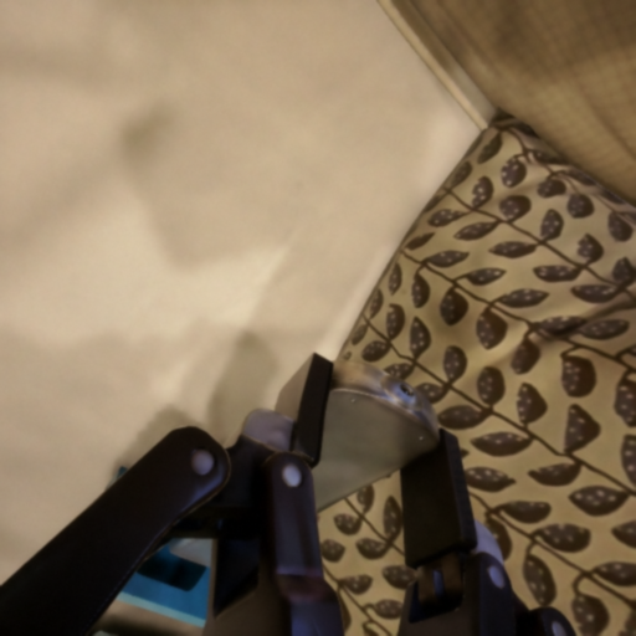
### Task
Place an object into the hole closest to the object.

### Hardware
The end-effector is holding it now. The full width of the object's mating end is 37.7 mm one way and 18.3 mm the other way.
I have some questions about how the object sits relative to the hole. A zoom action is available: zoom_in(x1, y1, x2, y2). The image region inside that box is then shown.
zoom_in(90, 466, 260, 636)
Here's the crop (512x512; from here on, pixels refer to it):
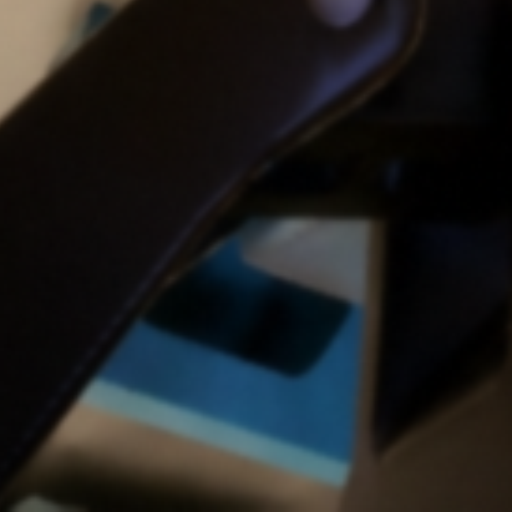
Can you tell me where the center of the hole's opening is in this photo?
(250, 277)
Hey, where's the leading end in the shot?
(306, 254)
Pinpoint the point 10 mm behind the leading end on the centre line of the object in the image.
(328, 238)
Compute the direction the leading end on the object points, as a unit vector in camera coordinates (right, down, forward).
[-0.56, 0.60, 0.57]
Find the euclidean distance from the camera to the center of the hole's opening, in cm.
25.7 cm
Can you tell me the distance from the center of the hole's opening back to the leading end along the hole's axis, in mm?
2.1 mm
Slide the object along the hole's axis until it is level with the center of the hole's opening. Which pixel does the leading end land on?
(300, 254)
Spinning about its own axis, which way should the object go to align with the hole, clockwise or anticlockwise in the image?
It should go anticlockwise.
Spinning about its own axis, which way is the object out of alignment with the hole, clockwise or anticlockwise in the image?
It's out clockwise.
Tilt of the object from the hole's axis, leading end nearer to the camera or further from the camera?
further
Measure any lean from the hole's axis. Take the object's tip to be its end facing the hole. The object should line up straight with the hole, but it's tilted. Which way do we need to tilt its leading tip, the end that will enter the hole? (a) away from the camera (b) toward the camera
b
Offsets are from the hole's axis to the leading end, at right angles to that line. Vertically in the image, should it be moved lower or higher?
Lower
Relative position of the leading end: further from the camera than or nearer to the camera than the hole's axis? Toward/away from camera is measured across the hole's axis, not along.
further
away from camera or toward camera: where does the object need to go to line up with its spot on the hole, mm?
toward camera, 9.2 mm
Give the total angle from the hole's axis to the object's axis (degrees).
15°
